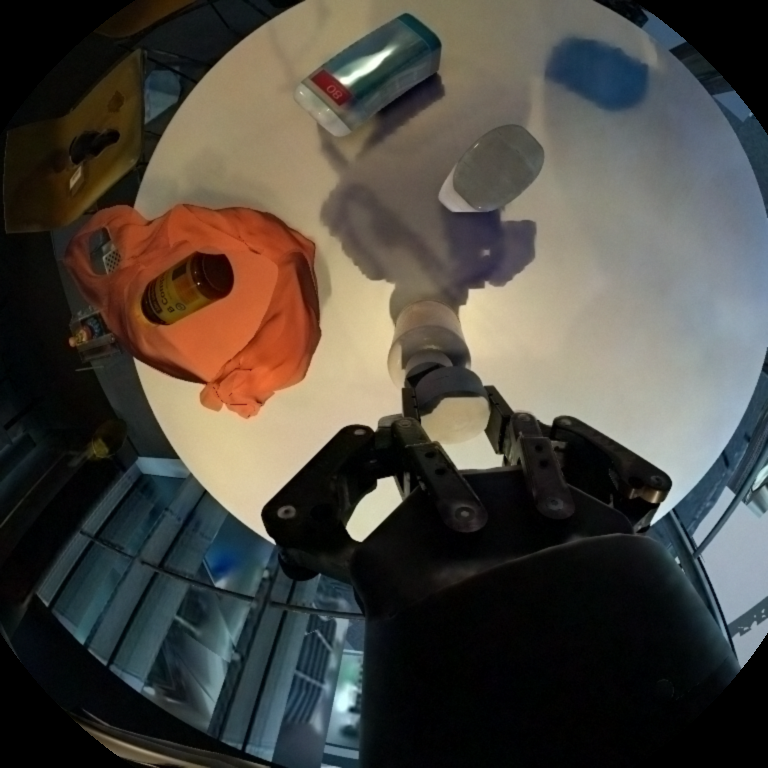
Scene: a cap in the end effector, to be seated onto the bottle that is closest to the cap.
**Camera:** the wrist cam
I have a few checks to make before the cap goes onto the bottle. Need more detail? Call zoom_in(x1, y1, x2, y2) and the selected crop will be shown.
zoom_in(360, 310, 500, 450)
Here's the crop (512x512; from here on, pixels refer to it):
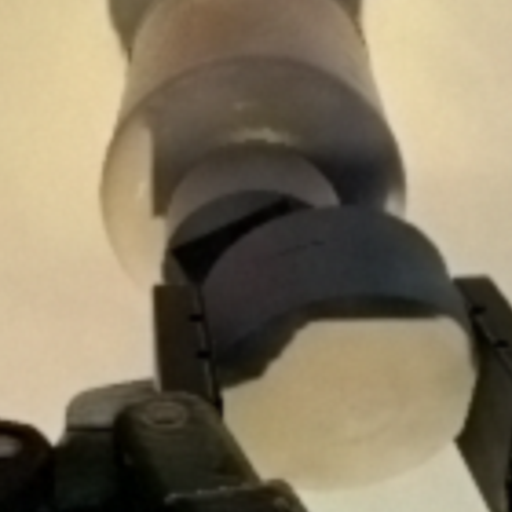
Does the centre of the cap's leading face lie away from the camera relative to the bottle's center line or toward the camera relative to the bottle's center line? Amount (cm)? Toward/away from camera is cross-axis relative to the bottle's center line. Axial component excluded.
0.45 cm toward
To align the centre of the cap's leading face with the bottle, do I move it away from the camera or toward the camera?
away
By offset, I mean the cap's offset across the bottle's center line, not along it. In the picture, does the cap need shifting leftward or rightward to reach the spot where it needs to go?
It needs shifting leftward.
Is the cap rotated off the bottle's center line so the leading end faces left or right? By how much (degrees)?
4° left
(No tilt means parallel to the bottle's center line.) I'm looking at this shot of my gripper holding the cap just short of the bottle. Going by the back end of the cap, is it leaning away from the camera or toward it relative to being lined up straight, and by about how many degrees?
Away from the camera, 10°
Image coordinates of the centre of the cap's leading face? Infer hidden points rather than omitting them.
[325, 309]
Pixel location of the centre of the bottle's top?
[256, 274]
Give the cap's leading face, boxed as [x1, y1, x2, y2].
[196, 205, 450, 398]
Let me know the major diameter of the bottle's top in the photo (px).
190
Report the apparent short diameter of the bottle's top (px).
162
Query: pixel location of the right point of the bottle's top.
[351, 267]
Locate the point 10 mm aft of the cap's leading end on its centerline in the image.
[335, 356]
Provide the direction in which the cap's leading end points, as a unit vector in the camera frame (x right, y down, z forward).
[0.01, -0.64, 0.77]
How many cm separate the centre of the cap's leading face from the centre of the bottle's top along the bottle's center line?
1.90 cm
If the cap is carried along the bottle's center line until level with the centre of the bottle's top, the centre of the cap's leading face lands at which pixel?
[317, 246]
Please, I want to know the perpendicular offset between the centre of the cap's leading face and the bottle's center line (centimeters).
1.13
